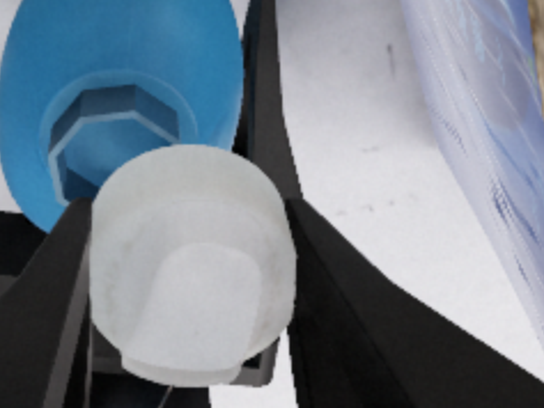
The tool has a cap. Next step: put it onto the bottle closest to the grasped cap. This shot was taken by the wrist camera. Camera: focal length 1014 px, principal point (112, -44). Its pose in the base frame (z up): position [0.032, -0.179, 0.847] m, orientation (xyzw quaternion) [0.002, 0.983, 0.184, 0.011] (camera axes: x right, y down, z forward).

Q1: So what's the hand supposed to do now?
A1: Move the cap 12 mm left and 6 mm away from the camera. Then push it straight on.

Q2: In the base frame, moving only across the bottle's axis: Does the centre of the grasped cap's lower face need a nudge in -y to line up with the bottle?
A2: no

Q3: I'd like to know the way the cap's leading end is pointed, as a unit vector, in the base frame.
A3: [0.00, -0.02, -1.00]

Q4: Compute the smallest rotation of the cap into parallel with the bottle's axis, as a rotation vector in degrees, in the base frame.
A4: [1, 0, 0]
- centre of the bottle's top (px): (116, 171)
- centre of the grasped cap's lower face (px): (187, 228)
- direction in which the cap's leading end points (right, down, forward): [0.02, -0.38, 0.93]
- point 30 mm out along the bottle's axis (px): (113, 276)
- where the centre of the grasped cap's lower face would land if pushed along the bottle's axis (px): (180, 140)
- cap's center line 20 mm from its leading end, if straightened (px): (194, 315)
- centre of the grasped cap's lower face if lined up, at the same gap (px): (114, 263)
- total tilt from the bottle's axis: 1°
